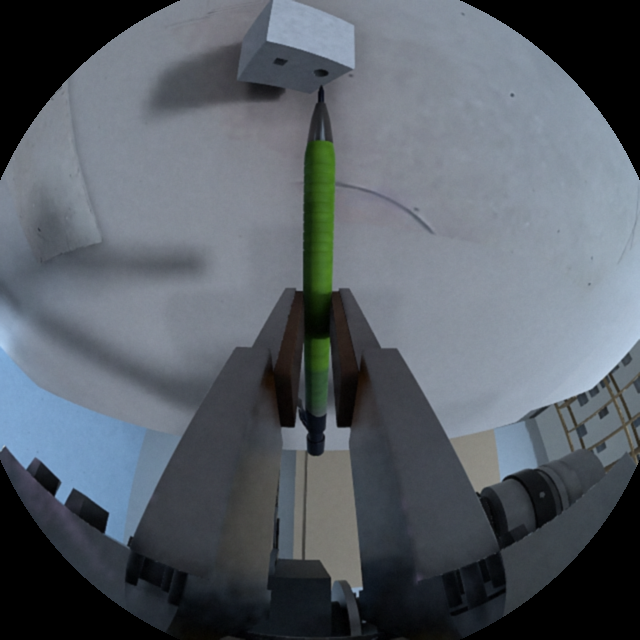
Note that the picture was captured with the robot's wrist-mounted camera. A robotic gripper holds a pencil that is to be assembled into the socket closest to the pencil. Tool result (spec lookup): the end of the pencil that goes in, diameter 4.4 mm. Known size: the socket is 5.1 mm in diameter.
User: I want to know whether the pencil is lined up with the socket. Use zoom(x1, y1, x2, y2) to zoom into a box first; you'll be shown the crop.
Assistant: zoom(280, 50, 380, 150)
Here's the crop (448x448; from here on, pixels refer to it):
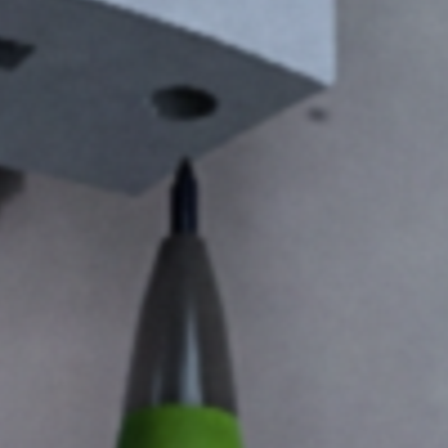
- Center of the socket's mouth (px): (181, 103)
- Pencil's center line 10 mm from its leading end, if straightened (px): (181, 266)
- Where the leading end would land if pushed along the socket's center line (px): (186, 129)
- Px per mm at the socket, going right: 14.6
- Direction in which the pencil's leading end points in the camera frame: [0.02, -0.91, -0.41]
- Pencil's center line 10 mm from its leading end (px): (182, 265)
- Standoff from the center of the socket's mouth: 3 mm
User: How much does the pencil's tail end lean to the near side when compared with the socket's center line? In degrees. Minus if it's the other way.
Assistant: 1
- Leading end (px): (185, 157)
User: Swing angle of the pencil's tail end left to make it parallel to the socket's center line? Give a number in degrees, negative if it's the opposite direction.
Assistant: 0
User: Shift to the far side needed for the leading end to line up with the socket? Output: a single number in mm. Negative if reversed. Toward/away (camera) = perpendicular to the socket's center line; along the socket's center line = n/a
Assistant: -4
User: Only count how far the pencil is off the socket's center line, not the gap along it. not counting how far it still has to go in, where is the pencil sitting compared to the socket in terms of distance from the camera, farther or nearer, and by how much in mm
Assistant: farther, 4 mm
